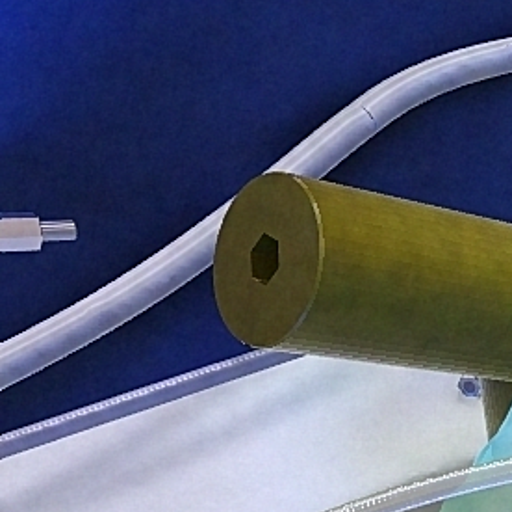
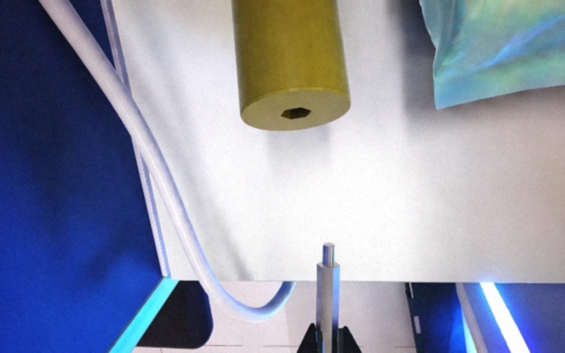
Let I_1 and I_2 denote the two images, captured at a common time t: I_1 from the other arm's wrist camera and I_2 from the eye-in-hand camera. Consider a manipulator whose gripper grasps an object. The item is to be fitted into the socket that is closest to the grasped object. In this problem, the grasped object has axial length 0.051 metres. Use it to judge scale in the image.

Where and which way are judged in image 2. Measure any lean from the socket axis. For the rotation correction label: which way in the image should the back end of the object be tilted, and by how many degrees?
Right, 7°
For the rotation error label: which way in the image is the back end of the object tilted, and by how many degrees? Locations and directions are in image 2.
Left, 7°
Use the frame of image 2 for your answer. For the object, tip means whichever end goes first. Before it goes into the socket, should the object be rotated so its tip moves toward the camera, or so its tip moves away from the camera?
It should be rotated so its tip moves away from the camera.
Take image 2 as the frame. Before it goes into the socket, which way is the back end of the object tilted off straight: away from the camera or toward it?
The back end is tilted 16° away from the camera.
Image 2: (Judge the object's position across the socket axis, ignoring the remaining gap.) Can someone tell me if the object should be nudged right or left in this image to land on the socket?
It should be nudged left.
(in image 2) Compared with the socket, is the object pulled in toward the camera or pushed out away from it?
Pulled in
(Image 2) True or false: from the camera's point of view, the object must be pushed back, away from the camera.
True
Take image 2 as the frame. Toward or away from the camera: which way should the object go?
Away from the camera
